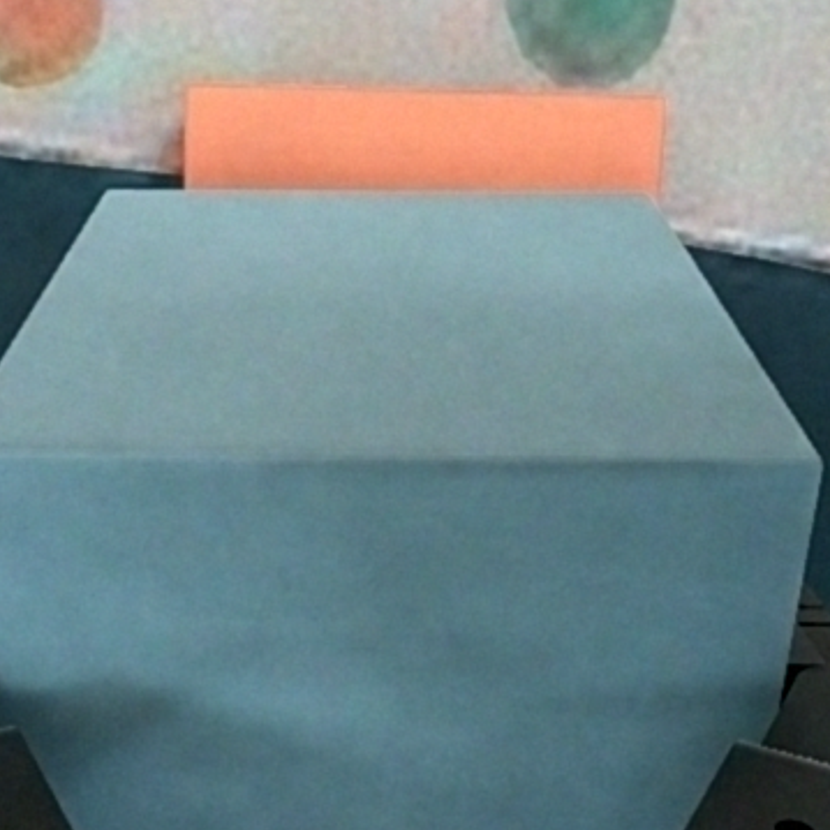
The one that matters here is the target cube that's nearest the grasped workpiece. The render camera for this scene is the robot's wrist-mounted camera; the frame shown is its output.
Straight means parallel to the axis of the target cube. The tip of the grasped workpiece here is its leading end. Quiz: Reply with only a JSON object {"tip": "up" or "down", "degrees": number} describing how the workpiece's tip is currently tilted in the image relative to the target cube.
{"tip": "up", "degrees": 14}

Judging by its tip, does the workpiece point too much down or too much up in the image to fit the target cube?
up

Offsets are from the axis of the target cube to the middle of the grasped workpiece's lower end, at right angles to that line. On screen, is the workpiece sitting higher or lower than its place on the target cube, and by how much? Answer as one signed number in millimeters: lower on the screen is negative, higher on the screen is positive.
-12.1 mm

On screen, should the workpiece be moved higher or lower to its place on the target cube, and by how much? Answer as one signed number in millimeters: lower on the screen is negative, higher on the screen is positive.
+12.1 mm

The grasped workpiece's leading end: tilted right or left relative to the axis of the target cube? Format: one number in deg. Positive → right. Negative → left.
-1

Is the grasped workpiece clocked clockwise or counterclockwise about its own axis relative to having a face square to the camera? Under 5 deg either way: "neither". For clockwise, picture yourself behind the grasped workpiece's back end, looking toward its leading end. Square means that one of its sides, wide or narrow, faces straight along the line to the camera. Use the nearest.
neither

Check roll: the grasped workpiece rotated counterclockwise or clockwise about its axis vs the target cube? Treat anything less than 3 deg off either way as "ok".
ok

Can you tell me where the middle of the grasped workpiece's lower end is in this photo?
x=373, y=431

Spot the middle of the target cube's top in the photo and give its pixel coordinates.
x=415, y=326

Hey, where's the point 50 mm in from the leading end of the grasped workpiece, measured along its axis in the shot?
x=372, y=660

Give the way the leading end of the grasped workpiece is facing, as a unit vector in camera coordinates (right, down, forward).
[0.03, -0.43, 0.90]

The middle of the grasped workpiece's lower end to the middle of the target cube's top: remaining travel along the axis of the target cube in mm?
Hard to tell when looking along the axis: probably 2 to 22 mm. A side view would help.

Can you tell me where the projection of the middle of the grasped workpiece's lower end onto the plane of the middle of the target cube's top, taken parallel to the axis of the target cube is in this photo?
x=375, y=405

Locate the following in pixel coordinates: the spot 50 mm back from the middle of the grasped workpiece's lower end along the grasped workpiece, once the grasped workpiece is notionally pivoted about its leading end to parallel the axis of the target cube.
x=366, y=551
